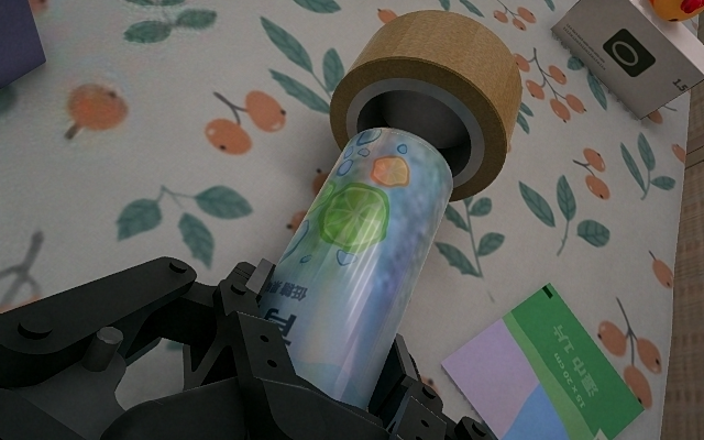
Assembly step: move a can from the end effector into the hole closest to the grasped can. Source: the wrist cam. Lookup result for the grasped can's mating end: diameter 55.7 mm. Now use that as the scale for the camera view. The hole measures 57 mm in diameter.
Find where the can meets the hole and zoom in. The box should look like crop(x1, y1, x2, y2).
crop(200, 20, 580, 400)
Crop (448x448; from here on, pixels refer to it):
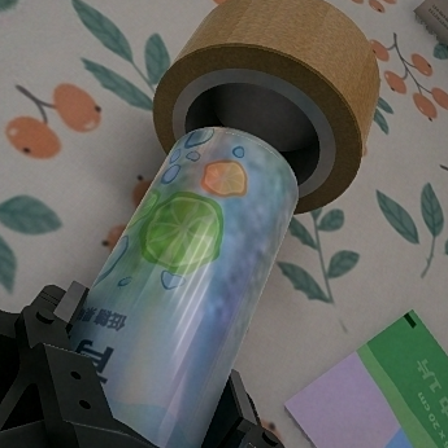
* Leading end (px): (237, 169)
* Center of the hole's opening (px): (249, 143)
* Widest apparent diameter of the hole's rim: 140 px
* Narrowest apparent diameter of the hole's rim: 103 px
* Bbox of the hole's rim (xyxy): [185, 82, 319, 193]
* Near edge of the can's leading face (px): (255, 133)
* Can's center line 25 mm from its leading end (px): (214, 216)
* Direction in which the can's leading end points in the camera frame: [0.41, -0.80, 0.44]
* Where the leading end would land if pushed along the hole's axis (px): (242, 157)

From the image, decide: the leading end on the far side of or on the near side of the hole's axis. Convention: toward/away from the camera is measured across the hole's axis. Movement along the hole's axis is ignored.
Far side

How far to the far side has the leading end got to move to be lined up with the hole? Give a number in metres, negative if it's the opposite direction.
-0.0092

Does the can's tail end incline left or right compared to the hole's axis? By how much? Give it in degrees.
0 deg

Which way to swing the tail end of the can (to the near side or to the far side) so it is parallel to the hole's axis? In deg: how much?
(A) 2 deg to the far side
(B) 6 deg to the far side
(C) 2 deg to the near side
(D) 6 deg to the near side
D

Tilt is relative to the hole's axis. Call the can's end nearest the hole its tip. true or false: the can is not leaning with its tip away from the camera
true
